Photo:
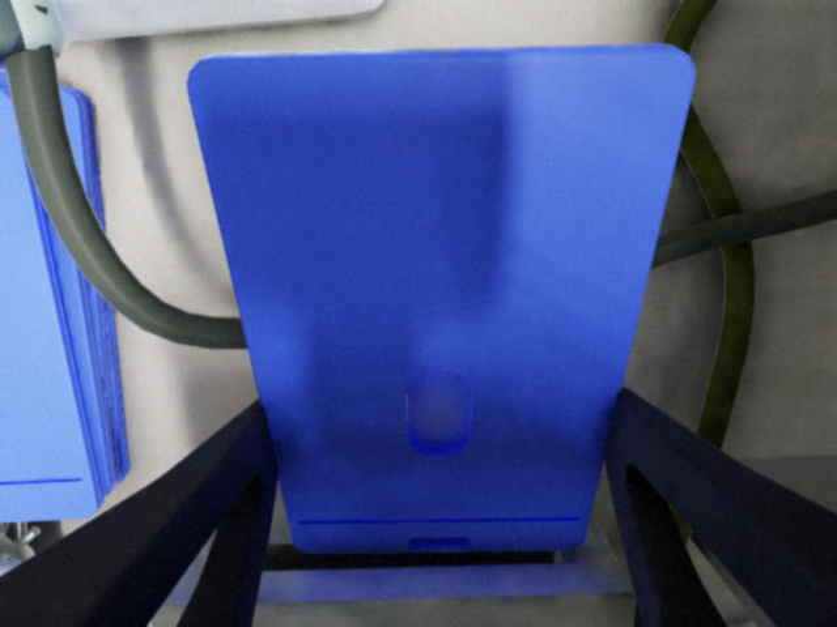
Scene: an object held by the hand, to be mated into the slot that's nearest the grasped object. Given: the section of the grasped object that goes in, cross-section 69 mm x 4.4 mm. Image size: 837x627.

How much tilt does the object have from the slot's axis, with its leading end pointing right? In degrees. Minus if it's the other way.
0.4

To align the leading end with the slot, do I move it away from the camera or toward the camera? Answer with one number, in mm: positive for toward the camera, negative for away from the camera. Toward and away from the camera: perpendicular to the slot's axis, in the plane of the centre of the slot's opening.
0

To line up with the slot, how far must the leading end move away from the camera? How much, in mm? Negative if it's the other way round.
0

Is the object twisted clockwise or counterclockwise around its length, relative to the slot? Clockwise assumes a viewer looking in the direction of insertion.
clockwise

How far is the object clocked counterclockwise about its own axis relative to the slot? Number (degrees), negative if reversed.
-1.7

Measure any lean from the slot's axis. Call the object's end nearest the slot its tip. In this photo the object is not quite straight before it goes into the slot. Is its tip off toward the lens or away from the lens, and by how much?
Away from the lens, 18.7°

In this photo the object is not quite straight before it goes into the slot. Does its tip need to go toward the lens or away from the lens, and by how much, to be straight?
Toward the lens, 18.7°
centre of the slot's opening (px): (409, 553)
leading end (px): (438, 545)
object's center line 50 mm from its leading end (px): (439, 389)
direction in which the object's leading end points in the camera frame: [0.02, 0.83, 0.56]
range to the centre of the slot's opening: 14.9 cm
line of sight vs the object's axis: 33.8 degrees
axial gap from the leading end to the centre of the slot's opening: 3 mm
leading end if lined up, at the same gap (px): (408, 544)
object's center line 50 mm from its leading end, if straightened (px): (438, 349)
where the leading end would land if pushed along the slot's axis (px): (438, 554)
